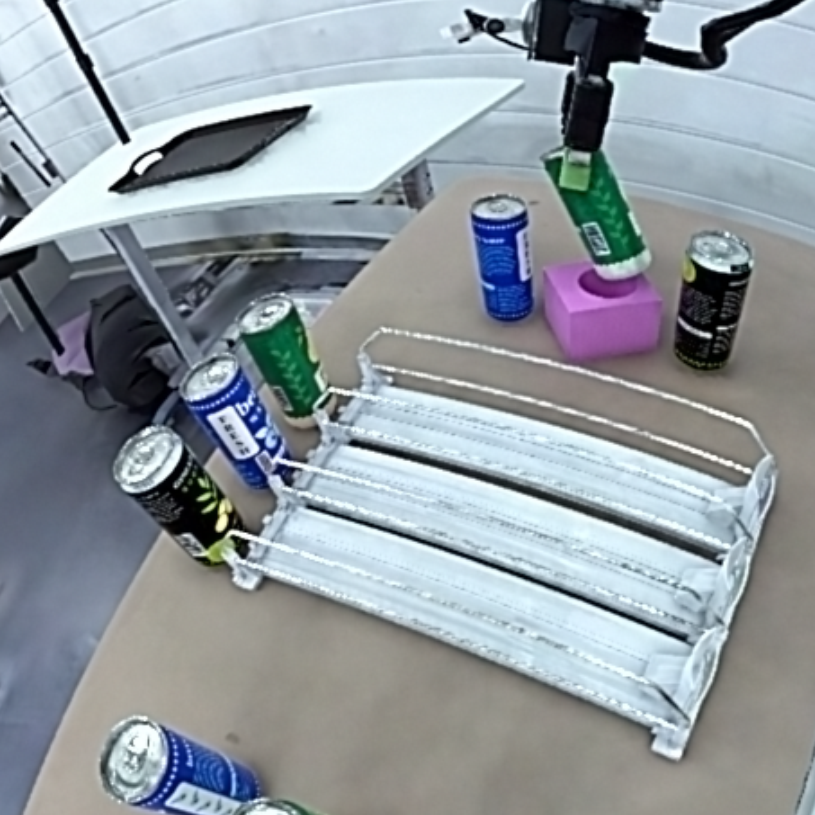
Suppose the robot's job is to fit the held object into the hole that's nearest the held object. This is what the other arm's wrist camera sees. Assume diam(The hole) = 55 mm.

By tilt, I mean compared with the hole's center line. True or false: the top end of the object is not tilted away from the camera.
False
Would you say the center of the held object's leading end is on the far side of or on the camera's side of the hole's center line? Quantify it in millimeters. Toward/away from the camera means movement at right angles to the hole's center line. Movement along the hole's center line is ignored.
Can't tell exactly from this view: probably between 1 mm to the far side and 15 mm to the far side. A closer look or another angle would help.
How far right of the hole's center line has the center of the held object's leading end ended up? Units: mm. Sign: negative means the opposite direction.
16
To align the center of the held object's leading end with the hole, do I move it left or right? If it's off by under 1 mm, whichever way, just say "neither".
Left
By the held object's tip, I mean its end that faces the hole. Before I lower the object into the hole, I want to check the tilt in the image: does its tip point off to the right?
Yes
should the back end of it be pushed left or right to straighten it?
right
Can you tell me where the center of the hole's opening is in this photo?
[607, 282]
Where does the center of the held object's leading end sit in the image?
[626, 269]
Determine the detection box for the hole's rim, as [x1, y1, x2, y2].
[577, 267, 637, 298]
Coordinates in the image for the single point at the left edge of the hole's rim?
[578, 280]
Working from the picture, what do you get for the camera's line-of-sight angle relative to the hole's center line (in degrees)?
55
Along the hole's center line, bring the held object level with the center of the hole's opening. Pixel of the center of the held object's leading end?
[625, 279]
